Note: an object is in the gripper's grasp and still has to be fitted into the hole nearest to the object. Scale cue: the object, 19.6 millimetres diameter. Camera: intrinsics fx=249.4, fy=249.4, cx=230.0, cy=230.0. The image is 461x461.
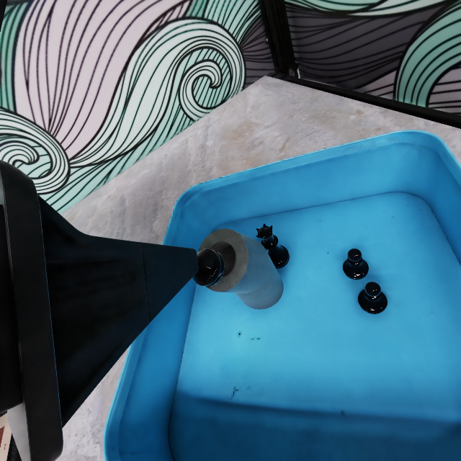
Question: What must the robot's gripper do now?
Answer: Tilt the object's back end 8° toward the camera, pivoting on its leading end. Shift the object 5.9 mm up in the image and 3.4 mm away from the camera. Then slide it straight in.
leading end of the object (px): (211, 268)
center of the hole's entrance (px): (220, 259)
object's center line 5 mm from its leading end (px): (204, 267)
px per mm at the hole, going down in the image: 1.7
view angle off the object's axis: 46°
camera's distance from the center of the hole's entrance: 14.7 cm
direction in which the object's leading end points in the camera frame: [0.65, 0.25, 0.72]
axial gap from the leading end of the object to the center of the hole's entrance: 10.6 mm
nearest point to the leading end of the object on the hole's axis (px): (209, 256)
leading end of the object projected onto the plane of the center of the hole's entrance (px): (222, 270)
